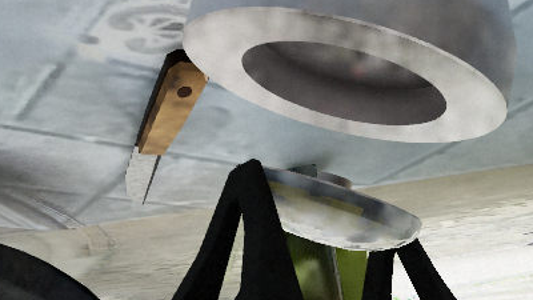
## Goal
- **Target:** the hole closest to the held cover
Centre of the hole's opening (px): (344, 88)
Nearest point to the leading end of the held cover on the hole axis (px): (326, 163)
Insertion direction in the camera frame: [0.21, -0.96, 0.17]
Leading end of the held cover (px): (335, 177)
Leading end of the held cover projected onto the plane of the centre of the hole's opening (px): (351, 105)
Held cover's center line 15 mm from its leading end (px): (324, 213)
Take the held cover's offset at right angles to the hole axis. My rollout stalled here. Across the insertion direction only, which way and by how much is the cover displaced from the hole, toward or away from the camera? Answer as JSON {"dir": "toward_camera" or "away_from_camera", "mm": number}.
{"dir": "away_from_camera", "mm": 18.9}
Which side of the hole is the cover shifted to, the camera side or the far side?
The far side, 18.9 mm.
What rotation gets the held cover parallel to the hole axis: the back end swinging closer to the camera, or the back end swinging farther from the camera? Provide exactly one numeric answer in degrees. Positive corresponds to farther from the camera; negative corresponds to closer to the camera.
-5.4
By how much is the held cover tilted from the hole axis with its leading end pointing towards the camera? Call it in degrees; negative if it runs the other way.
+5.4
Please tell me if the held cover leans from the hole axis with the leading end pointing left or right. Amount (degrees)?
4.2° right
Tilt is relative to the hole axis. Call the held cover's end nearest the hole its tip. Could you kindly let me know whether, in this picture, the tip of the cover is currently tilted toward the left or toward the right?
The tip is tilted toward the right.
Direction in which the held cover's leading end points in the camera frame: [0.29, -0.95, 0.08]
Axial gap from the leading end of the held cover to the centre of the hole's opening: 30.0 mm
